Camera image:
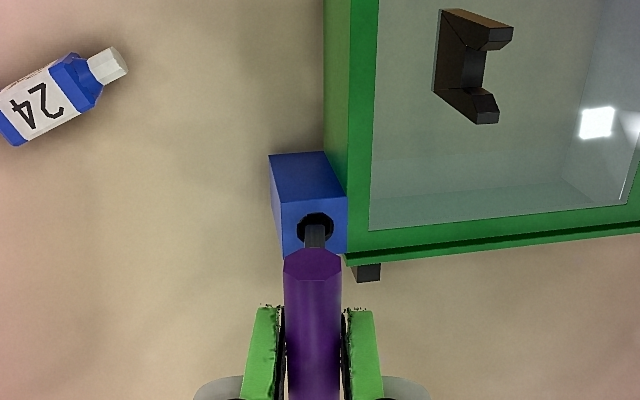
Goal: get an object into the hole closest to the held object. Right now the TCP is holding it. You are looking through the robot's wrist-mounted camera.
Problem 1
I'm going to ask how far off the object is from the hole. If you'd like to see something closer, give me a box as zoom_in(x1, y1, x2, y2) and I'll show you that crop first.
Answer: zoom_in(270, 190, 370, 290)
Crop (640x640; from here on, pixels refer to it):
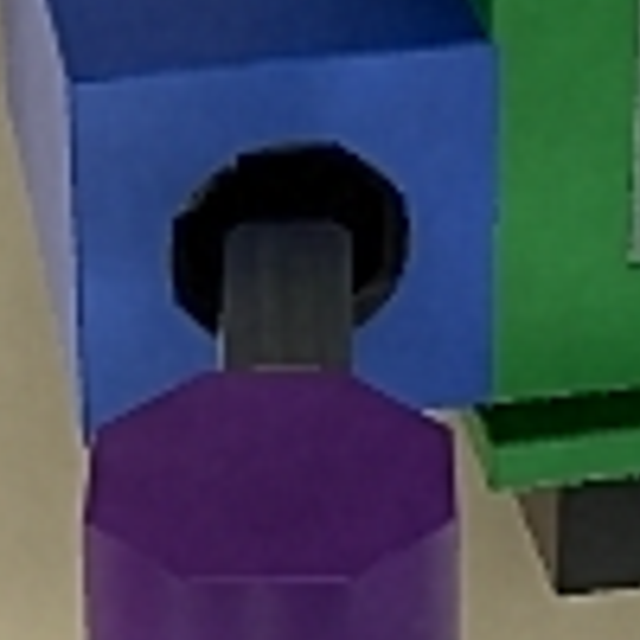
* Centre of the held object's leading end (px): (289, 259)
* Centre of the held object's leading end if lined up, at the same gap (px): (292, 257)
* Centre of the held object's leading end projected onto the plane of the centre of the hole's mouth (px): (286, 252)
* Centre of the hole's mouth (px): (290, 250)
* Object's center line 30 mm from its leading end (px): (286, 529)
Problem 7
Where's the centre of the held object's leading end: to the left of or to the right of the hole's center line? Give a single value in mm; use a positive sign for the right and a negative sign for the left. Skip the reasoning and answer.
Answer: -0.3
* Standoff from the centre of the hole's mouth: 1.0 mm
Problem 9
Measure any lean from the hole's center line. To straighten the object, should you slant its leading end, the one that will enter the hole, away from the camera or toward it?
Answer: toward
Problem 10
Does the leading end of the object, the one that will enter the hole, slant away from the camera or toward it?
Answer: away
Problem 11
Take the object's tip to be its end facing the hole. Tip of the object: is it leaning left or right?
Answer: Right.
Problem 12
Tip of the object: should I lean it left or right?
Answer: Left.
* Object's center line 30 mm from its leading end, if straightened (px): (383, 531)
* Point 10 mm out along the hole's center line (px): (318, 332)
